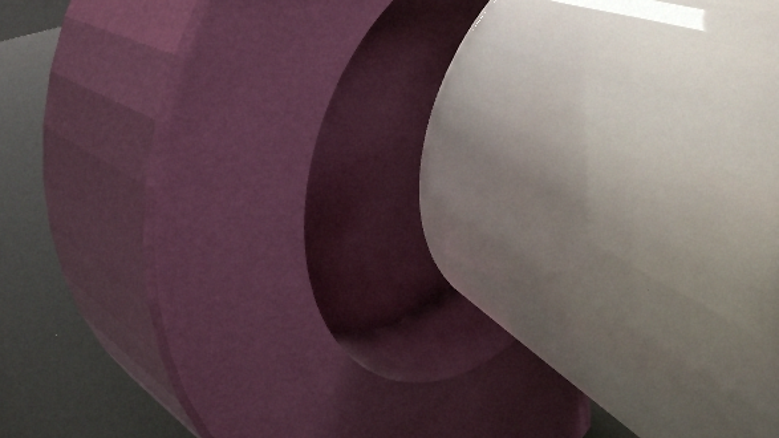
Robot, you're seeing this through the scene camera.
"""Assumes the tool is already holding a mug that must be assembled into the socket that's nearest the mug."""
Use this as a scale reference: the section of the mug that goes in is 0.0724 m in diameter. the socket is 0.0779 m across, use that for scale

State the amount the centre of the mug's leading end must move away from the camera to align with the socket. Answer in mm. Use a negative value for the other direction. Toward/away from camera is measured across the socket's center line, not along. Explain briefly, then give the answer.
Leading end at (561, 126), socket at (485, 175)
Gap along the axis ≈ 3.2 mm
Pushed straight in, it lands at (546, 122)
Its miss has a component of 40.7 px away from the camera
Scale that way ≈ 3.5 px/mm
Offset = 40.7 / 3.5 = 11.6 mm
Answer: -11.6

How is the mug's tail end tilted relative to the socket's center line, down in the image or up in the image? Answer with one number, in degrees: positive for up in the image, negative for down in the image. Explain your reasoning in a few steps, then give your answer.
Leading end at (561, 126)
30 mm back along its center line: (709, 189)
If it were straight, that would be at (716, 171)
The difference has a component of 19.3 px down in the image
At about 6.6 px/mm, that's 19.3 / 6.6 = 2.9 mm
Its tail end leans asin(2.9 / 30) = 6° that way, so its leading end points up in the image
Answer: -6

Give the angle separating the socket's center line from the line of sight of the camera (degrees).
51°

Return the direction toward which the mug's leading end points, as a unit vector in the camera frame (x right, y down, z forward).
[-0.61, -0.41, 0.68]

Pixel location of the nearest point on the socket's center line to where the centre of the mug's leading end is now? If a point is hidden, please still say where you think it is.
(499, 181)
